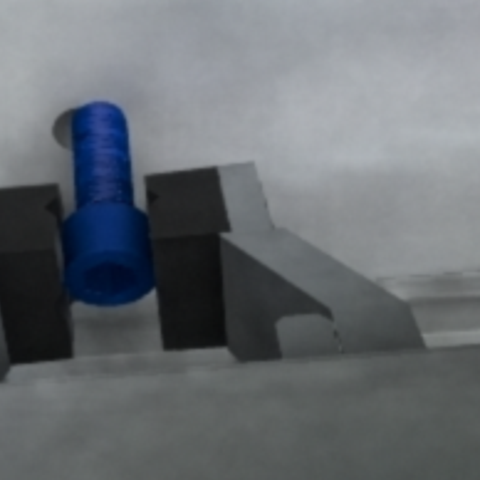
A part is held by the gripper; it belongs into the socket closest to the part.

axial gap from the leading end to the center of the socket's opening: 2 mm
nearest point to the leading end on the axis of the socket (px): (82, 141)
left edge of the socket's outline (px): (52, 131)
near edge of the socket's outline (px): (82, 108)
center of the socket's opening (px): (82, 131)
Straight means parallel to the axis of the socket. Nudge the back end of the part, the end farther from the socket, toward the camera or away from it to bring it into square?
Toward the camera
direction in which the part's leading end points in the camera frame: [-0.01, -0.71, 0.70]
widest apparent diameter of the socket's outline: 59 px
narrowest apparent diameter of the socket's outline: 44 px
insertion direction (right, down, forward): [0.03, -0.64, 0.76]
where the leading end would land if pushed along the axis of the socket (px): (98, 110)
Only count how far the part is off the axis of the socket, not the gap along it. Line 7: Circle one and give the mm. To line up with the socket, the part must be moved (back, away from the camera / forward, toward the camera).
Back, away from the camera, 4 mm
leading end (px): (99, 120)
